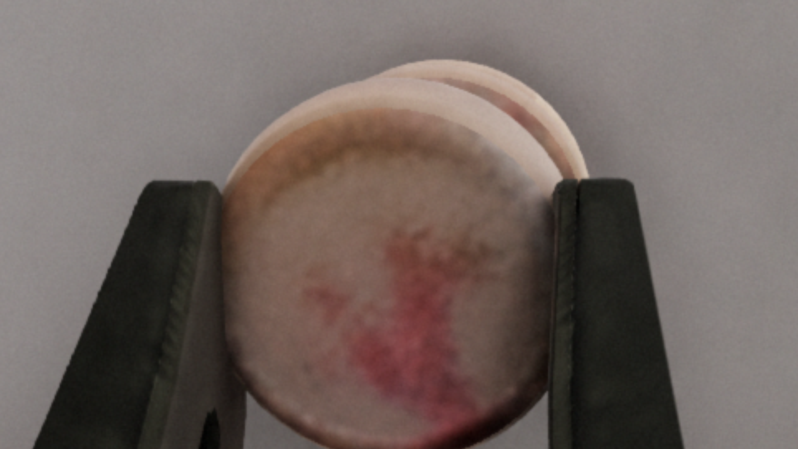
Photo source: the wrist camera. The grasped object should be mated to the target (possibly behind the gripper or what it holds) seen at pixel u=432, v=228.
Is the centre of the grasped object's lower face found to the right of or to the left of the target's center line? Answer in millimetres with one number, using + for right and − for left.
-1.9
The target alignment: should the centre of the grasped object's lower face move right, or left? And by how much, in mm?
Right, 1.9 mm
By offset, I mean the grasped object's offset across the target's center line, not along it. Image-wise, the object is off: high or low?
High
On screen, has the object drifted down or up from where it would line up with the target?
Up
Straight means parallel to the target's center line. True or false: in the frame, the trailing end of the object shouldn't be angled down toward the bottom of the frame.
True
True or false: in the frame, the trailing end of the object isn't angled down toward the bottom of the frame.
False
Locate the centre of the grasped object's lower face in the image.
[402, 248]
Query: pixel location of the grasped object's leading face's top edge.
[399, 73]
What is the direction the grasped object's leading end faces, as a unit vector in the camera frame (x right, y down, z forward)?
[0.17, -0.17, 0.97]
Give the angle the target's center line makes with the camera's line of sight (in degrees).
7°
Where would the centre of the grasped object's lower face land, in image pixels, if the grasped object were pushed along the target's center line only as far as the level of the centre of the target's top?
[409, 216]
